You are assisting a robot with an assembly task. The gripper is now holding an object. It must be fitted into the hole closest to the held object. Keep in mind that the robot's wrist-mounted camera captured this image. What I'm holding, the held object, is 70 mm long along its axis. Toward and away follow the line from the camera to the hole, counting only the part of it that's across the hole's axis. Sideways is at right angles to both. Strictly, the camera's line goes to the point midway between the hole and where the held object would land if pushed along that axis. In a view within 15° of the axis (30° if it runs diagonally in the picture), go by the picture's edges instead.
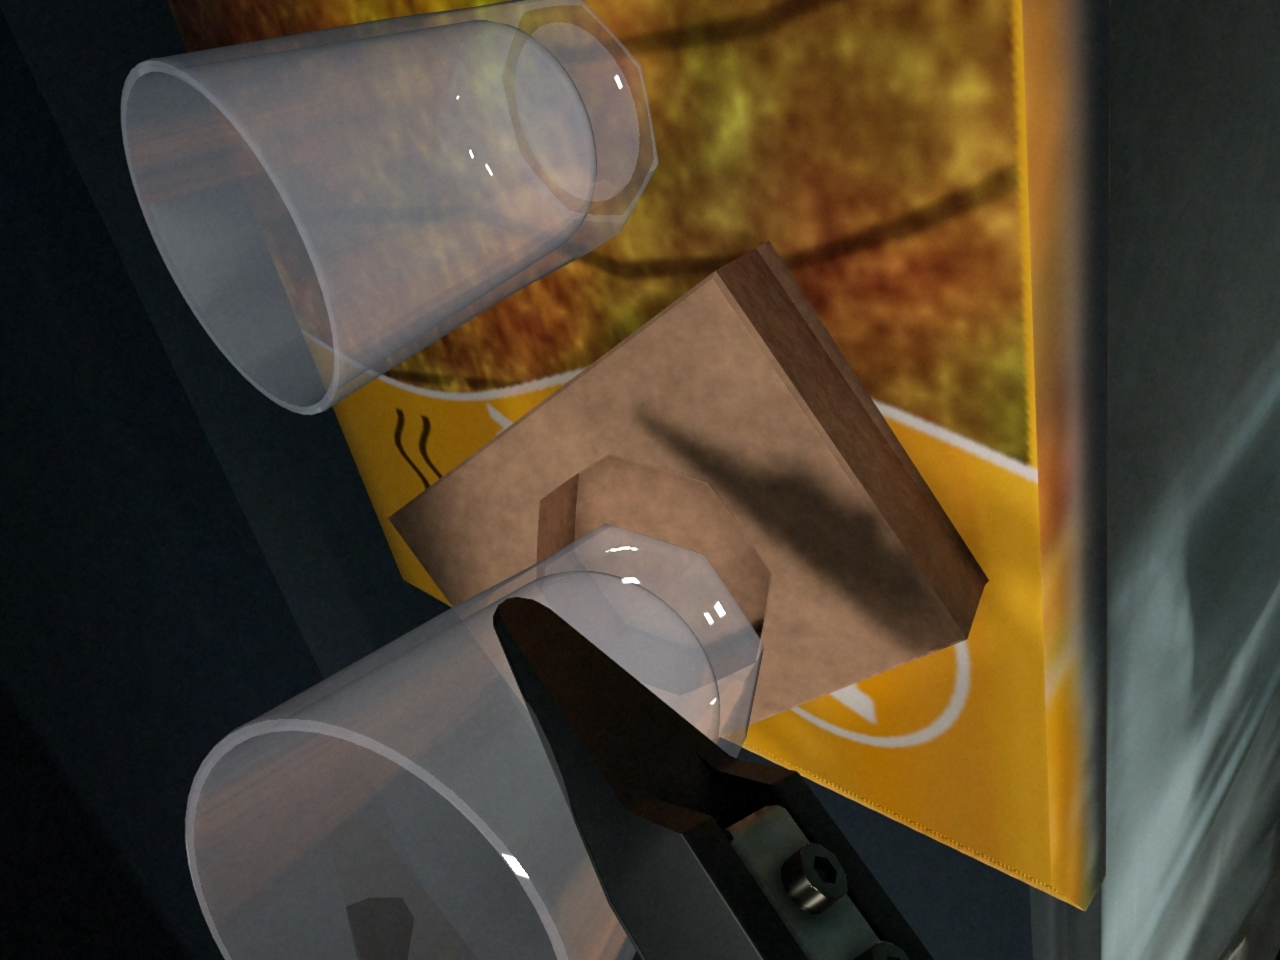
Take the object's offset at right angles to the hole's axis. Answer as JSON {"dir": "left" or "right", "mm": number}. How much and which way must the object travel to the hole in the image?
{"dir": "left", "mm": 7.0}

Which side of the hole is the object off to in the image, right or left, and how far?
Right, 7.0 mm

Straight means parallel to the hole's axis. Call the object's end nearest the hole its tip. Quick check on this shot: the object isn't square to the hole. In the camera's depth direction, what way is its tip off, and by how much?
Away from the camera, 4°
